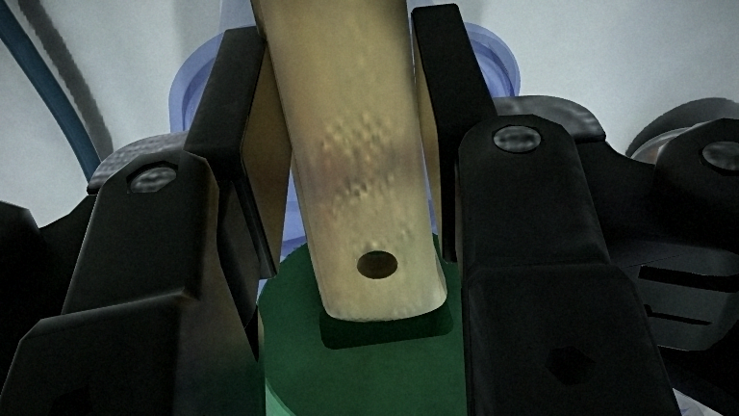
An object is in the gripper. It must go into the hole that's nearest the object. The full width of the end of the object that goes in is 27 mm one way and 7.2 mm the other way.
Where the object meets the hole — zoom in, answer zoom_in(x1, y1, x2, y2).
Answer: zoom_in(220, 16, 620, 416)
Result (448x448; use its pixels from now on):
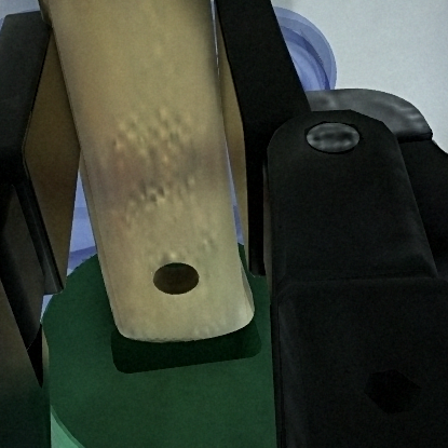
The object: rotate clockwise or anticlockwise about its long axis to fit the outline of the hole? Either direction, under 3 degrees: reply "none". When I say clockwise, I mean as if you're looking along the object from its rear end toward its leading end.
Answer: Anticlockwise
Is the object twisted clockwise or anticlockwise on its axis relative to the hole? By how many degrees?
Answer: 8 degrees clockwise
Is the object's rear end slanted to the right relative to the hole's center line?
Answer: No
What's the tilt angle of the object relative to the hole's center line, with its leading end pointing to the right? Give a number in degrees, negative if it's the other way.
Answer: 12
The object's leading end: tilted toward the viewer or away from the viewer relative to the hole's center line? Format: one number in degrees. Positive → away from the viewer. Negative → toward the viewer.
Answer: -5
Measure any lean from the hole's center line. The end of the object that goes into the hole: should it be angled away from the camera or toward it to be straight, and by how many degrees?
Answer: Away from the camera, 5°
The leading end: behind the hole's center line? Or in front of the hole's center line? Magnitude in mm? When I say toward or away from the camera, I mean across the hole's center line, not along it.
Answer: 0.6 mm behind
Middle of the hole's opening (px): [186, 342]
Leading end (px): [188, 331]
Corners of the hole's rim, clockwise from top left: [108, 329], [251, 312], [265, 355], [115, 375]
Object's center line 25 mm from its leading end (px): [173, 241]
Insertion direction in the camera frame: [-0.06, 0.67, 0.74]
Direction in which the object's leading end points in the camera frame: [0.13, 0.74, 0.66]
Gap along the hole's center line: 3.3 mm
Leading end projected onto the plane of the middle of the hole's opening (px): [187, 340]
